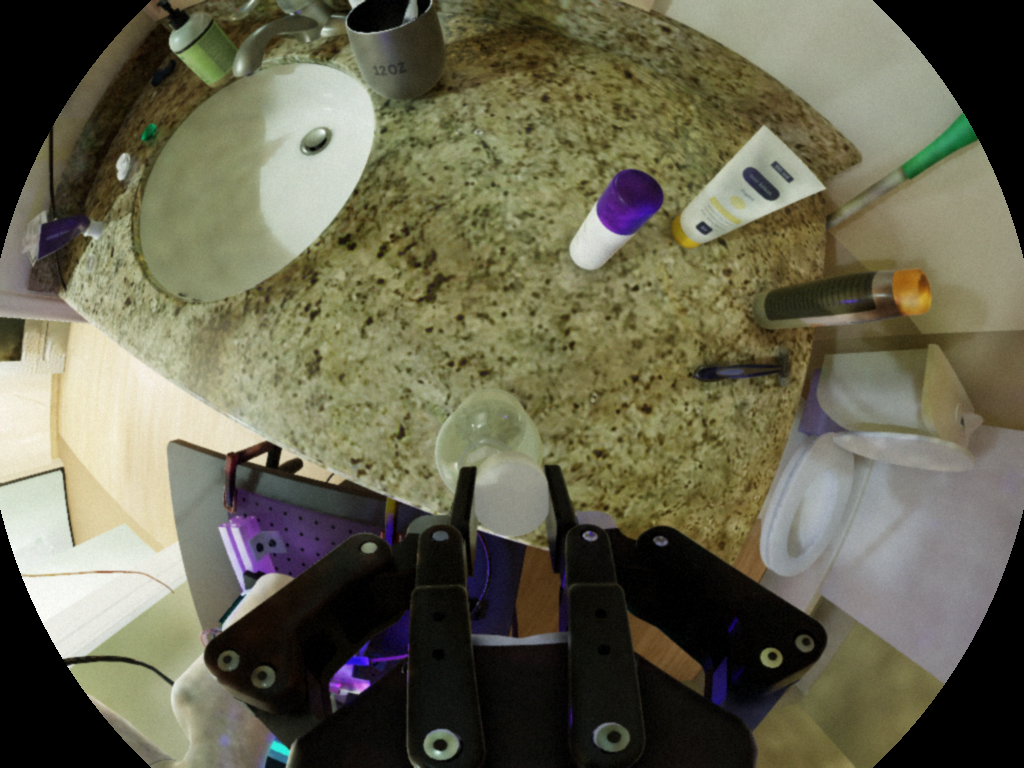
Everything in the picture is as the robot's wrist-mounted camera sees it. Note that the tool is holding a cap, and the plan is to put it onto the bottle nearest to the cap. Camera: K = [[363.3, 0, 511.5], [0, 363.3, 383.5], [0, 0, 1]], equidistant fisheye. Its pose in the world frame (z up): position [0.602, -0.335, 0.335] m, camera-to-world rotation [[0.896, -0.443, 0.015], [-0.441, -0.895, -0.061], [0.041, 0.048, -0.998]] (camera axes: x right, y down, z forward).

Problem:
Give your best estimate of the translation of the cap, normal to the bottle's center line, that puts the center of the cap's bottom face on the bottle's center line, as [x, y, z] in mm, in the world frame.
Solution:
[-9.3, 2.1, 0.0]

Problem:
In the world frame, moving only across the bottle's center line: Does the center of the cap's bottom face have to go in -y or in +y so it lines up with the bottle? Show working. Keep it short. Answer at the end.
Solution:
Move right ≈ -9.3 mm, along [0.90, -0.44, 0.00]
Move away from the camera ≈ 2.2 mm, along [-0.44, -0.90, 0.00]
y: -9.3 × -0.44 + 2.2 × -0.9 = 2.1 mm
So: +y

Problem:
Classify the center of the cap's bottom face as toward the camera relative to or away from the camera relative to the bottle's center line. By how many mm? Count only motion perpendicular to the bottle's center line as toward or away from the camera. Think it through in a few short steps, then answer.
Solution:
Leading end at (510, 485), bottle at (487, 479)
Gap along the axis ≈ 15.4 mm
Pushed straight on, it lands at (508, 474)
Its miss has a component of 4.8 px toward the camera
Scale that way ≈ 2.22 px/mm
Offset = 4.8 / 2.22 = 2.2 mm
So: Toward, 2.2 mm

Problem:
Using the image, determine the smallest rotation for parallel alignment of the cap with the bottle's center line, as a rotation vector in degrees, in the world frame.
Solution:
[1, -1, 0]

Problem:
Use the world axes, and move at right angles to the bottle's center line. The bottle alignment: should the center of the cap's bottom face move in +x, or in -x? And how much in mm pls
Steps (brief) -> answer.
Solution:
Move right ≈ -9.3 mm, along [0.90, -0.44, 0.00]
Move away from the camera ≈ 2.2 mm, along [-0.44, -0.90, 0.00]
x: -9.3 × 0.9 + 2.2 × -0.44 = -9.3 mm
So: -x, 9.3 mm

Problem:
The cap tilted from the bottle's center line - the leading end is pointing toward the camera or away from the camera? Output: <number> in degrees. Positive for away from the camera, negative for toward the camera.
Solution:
2

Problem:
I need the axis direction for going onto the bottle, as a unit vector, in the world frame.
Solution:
[0.00, 0.00, -1.00]
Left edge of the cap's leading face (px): (473, 486)
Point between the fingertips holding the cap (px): (510, 488)
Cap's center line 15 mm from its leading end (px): (511, 498)
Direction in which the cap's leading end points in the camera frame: [-0.05, -0.02, 1.00]
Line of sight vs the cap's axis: 17°
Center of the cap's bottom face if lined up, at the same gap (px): (486, 491)
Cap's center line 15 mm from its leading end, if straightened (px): (511, 499)
